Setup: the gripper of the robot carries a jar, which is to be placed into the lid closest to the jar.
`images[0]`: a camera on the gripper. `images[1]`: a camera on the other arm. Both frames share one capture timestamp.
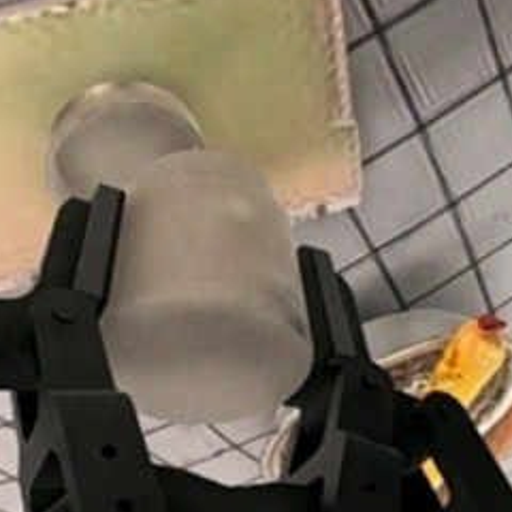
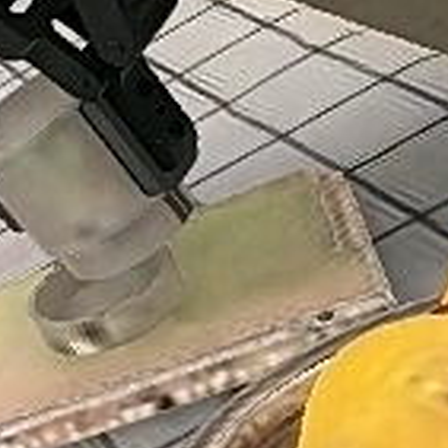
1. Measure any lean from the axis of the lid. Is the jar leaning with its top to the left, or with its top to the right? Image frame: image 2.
Top to the left

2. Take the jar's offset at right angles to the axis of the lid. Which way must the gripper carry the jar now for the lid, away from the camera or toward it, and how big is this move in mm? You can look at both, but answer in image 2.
Away from the camera, 11 mm.

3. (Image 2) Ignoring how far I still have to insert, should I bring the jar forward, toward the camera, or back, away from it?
I should bring it back.

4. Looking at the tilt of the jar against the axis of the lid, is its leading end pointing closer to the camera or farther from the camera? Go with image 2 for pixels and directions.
closer

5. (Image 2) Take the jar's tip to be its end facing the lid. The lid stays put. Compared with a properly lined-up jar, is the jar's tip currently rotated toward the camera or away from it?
The tip is rotated 3° toward the camera.
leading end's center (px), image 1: (199, 212)
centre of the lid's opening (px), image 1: (127, 173)
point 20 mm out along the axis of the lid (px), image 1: (133, 217)
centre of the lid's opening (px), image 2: (97, 280)
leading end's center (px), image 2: (132, 234)
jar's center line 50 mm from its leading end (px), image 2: (35, 116)
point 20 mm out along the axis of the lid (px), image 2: (70, 231)
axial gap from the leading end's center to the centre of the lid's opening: 15 mm
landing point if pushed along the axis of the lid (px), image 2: (152, 272)
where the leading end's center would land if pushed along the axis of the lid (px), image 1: (190, 180)
